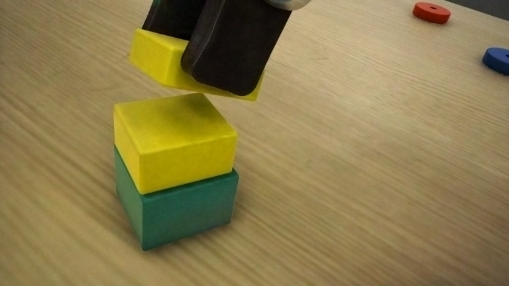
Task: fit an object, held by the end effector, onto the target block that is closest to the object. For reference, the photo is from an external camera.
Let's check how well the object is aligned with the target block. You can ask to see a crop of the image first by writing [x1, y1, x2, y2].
[70, 0, 340, 270]
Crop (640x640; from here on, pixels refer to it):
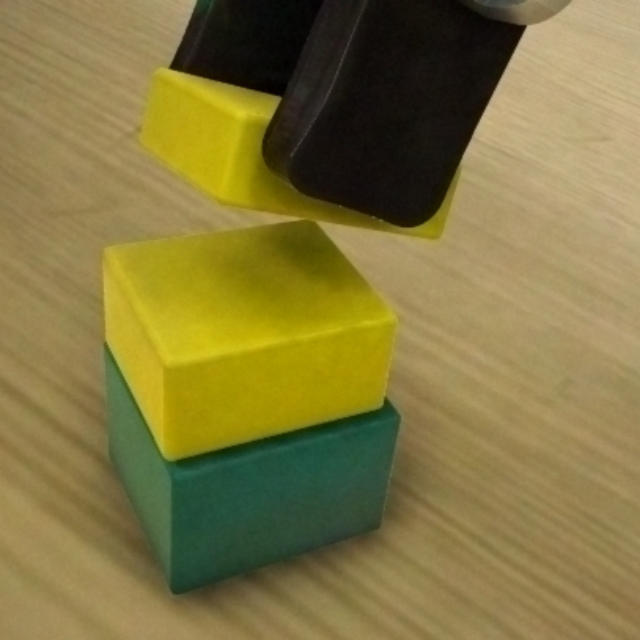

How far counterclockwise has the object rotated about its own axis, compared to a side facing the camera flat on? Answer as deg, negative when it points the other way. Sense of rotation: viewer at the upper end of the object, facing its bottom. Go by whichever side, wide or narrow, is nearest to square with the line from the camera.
29

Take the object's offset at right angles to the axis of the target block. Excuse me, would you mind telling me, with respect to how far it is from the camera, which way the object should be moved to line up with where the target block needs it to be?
Nearer the camera

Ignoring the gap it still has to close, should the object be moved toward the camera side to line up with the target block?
Yes

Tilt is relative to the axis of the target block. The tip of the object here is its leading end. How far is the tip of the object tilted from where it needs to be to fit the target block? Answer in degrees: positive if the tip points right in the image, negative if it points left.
-10°

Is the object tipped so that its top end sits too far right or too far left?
right

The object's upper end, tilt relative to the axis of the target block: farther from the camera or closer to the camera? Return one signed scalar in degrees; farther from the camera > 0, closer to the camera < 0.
19

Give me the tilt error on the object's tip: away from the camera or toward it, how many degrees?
Toward the camera, 19°

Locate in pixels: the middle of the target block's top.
[249, 279]

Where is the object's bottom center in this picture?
[288, 195]

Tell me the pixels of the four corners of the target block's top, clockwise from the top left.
[98, 244], [314, 214], [402, 316], [165, 364]

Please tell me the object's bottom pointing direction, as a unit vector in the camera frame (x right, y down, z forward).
[-0.29, 0.92, 0.26]

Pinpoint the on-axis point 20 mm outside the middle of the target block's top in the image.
[257, 146]

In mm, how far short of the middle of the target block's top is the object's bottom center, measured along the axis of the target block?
12.2 mm

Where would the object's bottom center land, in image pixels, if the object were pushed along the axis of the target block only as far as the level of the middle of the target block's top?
[282, 272]

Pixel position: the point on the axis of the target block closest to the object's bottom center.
[254, 201]
